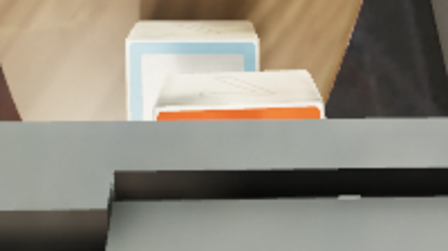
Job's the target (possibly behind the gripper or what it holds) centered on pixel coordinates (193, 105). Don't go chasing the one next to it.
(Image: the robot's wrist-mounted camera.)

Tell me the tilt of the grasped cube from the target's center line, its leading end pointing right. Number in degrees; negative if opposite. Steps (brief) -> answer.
Leading end at (238, 146)
10 mm back along its center line: (239, 163)
If it were straight, that would be at (239, 163)
The difference has a component of 0.2 px left
At about 5.21 px/mm, that's 0.2 / 5.21 = 0.0 mm
Its rear end leans asin(0.0 / 10) = 0° that way
Answer: 0

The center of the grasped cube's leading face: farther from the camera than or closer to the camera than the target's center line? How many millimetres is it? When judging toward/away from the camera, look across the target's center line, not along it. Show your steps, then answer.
Leading end at (238, 146), target at (193, 105)
Gap along the axis ≈ 14.3 mm
Pushed straight on, it lands at (238, 124)
Its miss has a component of 18.0 px farther from the camera
Scale that way ≈ 4.63 px/mm
Offset = 18.0 / 4.63 = 3.9 mm
Answer: Farther, 3.9 mm
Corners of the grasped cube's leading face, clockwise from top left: (164, 73), (308, 67), (313, 219), (167, 226)
